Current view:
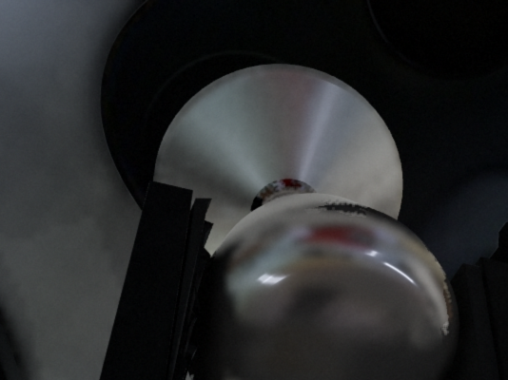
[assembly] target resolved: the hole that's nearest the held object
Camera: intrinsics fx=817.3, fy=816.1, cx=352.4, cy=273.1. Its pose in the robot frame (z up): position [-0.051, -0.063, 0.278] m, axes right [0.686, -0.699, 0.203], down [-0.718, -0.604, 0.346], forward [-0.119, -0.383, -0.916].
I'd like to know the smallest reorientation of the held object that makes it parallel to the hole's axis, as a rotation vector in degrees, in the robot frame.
[-2, 4, 0]
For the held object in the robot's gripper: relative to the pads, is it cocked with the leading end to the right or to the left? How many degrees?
Left, 0.6°
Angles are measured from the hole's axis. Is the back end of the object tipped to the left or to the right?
left
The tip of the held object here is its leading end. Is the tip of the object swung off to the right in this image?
Yes.
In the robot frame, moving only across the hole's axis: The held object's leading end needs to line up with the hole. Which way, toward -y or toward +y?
-y
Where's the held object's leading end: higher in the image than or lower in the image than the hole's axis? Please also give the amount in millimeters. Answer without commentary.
Higher, 9 mm
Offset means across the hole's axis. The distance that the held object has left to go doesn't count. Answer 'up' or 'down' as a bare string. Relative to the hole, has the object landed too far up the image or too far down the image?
up
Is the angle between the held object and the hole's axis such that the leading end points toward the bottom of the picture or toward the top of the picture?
Up
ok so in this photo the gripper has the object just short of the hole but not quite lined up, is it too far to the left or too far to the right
too far to the right
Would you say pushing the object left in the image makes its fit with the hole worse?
No
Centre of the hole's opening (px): (242, 155)
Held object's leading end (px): (279, 187)
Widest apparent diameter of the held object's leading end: 244 px
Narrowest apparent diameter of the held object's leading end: 231 px
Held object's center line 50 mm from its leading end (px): (304, 273)
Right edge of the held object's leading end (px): (397, 181)
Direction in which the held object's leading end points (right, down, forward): [-0.18, -0.41, 0.89]
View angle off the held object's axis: 19.1°
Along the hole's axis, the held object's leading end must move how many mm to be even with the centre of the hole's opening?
Can't tell exactly when looking along the axis: roughly 55 to 84 mm. A side view would settle it.
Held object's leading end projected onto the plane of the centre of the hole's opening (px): (250, 127)
